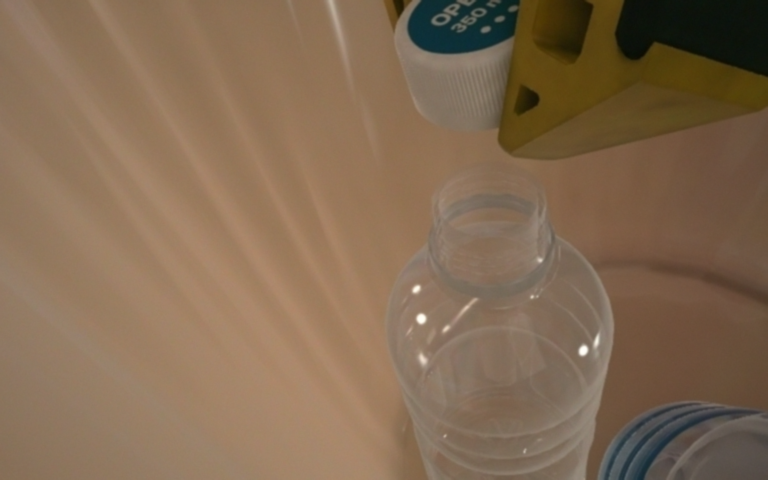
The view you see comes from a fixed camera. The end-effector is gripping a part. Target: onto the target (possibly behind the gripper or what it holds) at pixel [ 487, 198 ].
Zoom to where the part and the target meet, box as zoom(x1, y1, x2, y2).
zoom(340, 0, 700, 360)
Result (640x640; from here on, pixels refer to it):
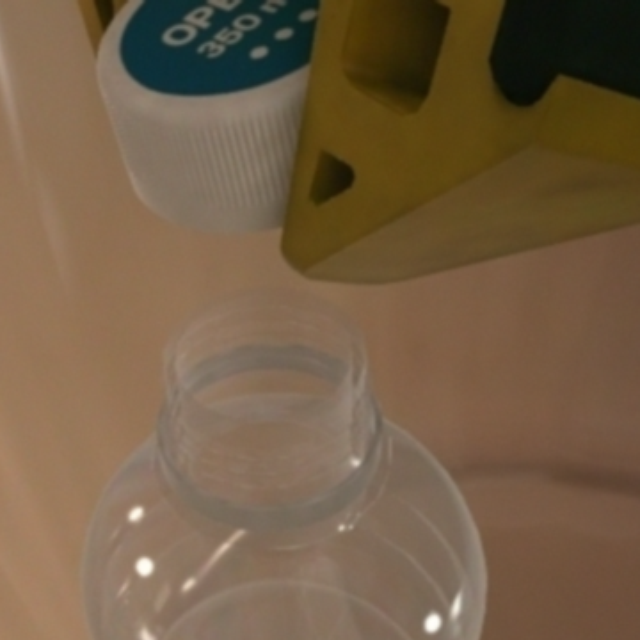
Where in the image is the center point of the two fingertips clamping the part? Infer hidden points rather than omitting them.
(242, 211)
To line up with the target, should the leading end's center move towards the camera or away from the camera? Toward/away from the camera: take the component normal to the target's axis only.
towards
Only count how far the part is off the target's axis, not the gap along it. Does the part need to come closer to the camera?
Yes.
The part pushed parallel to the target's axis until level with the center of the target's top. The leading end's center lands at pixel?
(276, 338)
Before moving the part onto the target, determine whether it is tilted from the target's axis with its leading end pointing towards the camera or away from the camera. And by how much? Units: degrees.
3° away
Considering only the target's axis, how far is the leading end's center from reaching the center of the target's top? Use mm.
30.8 mm
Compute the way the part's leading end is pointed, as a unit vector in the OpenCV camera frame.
[0.31, 0.60, 0.74]
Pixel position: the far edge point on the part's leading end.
(259, 53)
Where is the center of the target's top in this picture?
(262, 353)
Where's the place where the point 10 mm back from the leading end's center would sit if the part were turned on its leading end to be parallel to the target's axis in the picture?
(261, 51)
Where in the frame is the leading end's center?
(265, 135)
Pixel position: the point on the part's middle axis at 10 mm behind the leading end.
(247, 56)
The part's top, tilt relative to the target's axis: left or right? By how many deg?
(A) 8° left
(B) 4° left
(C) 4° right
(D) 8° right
A
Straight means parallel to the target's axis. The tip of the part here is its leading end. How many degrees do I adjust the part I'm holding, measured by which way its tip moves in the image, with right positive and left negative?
-8°
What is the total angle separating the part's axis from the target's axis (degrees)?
9
